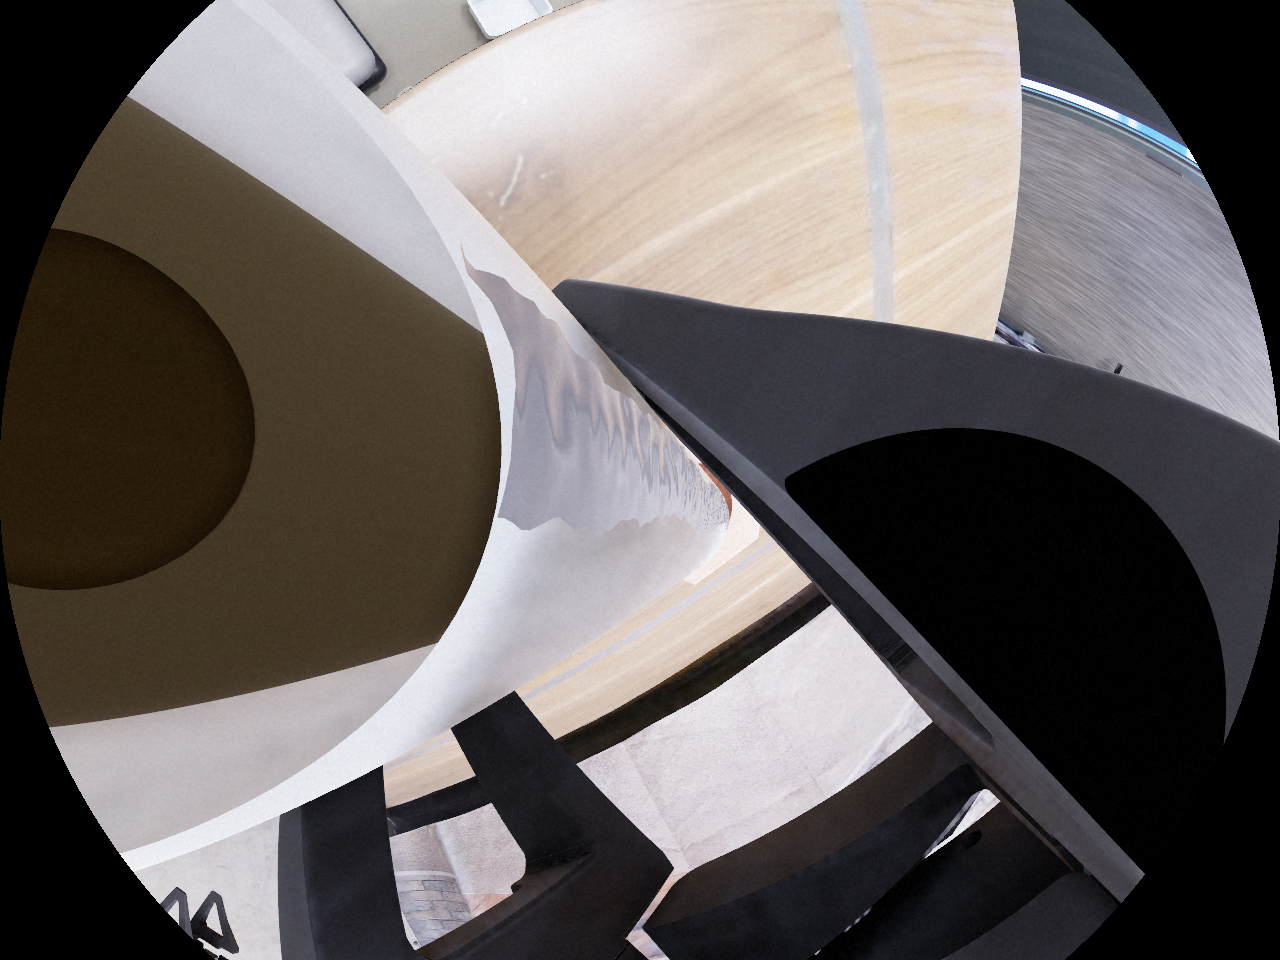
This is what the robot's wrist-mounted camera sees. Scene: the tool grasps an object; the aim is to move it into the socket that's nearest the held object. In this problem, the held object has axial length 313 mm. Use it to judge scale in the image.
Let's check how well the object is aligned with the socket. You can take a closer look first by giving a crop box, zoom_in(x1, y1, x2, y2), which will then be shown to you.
zoom_in(440, 370, 810, 740)
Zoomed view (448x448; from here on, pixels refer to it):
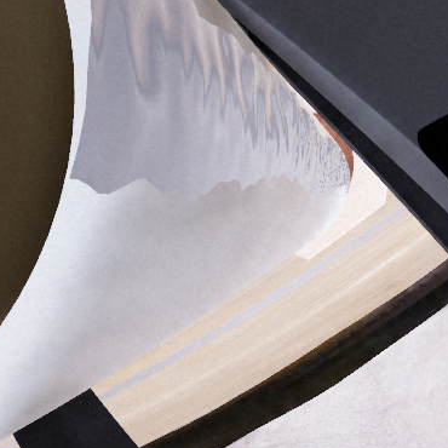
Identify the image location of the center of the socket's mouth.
(295, 166)
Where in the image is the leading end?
(286, 181)
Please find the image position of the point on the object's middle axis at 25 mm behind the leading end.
(273, 180)
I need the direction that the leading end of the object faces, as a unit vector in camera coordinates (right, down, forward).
[0.25, 0.11, 0.96]
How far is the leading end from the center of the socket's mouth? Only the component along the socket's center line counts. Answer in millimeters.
Can't tell exactly when looking along the axis: roughly 13 to 37 mm. A look from the side would settle it.
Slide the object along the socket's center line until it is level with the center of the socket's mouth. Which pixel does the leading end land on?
(299, 176)
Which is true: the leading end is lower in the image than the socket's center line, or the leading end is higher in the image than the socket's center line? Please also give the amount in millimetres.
4.1 mm lower
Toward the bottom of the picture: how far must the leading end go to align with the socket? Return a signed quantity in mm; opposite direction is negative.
-4.1
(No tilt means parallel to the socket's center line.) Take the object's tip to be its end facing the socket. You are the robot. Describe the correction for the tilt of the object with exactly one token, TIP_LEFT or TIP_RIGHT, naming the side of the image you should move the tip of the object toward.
TIP_RIGHT
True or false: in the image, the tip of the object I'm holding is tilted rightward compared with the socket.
False
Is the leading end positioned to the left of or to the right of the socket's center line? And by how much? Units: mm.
1.8 mm right
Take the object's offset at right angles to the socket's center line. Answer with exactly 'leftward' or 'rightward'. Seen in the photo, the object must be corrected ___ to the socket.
leftward
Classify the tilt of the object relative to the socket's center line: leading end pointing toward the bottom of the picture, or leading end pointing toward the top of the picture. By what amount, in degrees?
6° down
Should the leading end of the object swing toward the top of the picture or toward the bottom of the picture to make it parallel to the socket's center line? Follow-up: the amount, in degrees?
6° up
